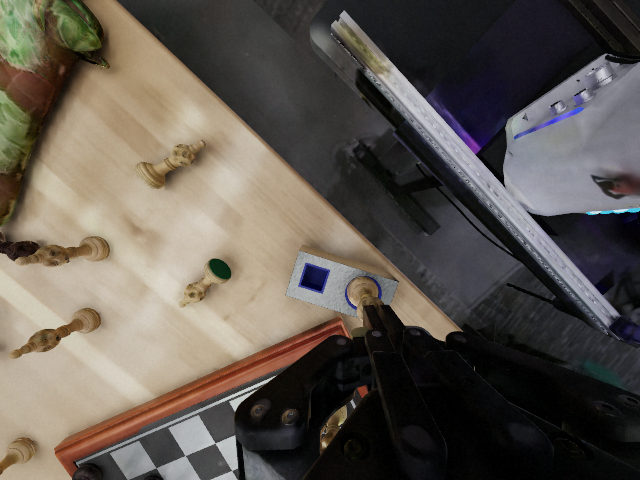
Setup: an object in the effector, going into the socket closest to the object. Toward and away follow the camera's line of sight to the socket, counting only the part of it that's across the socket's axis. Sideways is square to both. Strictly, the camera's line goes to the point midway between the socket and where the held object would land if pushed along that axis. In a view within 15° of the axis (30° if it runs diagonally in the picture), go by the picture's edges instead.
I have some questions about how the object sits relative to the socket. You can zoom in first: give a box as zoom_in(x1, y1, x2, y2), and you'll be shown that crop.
zoom_in(310, 240, 410, 340)
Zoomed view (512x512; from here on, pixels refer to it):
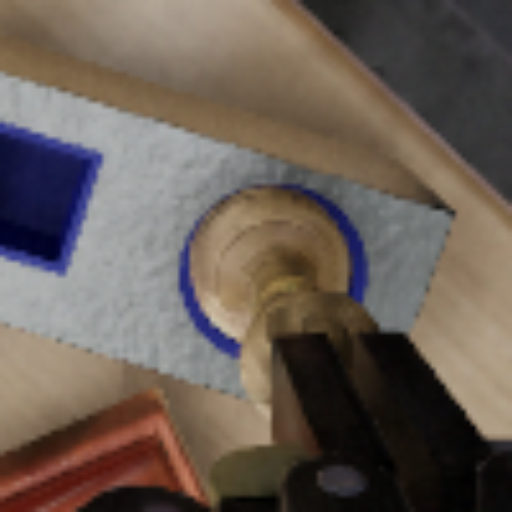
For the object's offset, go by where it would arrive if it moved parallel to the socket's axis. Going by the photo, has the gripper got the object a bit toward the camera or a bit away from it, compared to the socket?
A bit toward the camera, 4.0 mm.
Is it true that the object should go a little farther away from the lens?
Yes
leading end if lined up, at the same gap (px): [274, 277]
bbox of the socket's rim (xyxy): [194, 198, 352, 350]
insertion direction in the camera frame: [0.02, -0.12, 0.99]
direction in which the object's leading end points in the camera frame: [0.01, -0.14, 0.99]
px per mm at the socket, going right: 5.4
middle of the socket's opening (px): [273, 274]
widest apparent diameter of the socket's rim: 159 px
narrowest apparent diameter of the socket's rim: 151 px
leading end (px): [265, 258]
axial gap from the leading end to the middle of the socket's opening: 1.5 mm
